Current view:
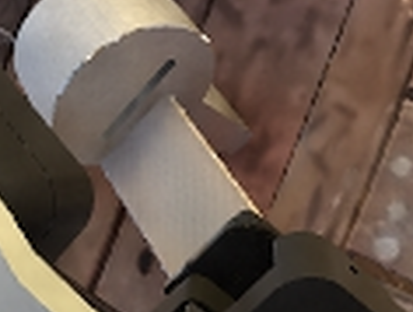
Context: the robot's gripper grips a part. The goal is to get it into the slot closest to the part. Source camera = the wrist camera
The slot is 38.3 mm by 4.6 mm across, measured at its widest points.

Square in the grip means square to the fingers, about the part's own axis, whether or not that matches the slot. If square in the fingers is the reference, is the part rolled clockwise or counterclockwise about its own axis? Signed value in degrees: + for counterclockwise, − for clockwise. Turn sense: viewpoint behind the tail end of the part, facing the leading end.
-1
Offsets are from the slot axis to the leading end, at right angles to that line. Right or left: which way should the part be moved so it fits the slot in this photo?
right
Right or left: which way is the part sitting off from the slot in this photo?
left
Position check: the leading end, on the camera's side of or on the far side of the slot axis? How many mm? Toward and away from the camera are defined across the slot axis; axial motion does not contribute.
Far side, 10 mm
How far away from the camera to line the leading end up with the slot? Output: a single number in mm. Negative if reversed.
-10
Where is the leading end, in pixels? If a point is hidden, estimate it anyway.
(134, 129)
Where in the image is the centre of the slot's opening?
(136, 101)
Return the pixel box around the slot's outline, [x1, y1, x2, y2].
[97, 57, 177, 142]
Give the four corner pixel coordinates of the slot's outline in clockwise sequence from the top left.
(169, 57), (177, 62), (106, 142), (97, 139)
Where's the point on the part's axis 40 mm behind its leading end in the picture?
(192, 216)
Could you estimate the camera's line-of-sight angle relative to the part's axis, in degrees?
56°
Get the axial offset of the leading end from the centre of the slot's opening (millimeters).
2 mm
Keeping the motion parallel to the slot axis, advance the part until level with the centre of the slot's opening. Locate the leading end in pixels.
(131, 126)
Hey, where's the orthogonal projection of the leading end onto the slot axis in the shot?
(139, 104)
